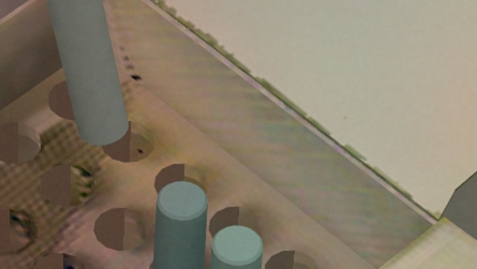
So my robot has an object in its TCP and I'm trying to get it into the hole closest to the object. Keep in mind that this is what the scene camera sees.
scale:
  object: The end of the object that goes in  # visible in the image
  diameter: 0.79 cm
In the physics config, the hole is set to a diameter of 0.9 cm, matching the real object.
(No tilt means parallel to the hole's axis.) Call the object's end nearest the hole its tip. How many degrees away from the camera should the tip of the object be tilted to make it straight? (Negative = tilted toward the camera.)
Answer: 8°

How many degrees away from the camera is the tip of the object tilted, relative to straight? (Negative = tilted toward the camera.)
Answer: -8°

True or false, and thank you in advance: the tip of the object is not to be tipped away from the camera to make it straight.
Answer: False

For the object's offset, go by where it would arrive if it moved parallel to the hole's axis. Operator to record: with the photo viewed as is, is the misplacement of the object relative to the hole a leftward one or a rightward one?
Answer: Leftward

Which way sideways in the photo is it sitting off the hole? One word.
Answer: left

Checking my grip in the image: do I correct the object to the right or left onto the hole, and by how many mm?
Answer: Right, 3.2 mm

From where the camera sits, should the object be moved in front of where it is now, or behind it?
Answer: in front

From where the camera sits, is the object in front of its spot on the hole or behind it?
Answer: behind

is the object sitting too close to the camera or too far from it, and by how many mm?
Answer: too far from the camera, 1.6 mm

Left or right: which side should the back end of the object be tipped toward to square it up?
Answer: Right

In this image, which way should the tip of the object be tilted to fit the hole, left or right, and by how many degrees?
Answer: Left, 11 degrees
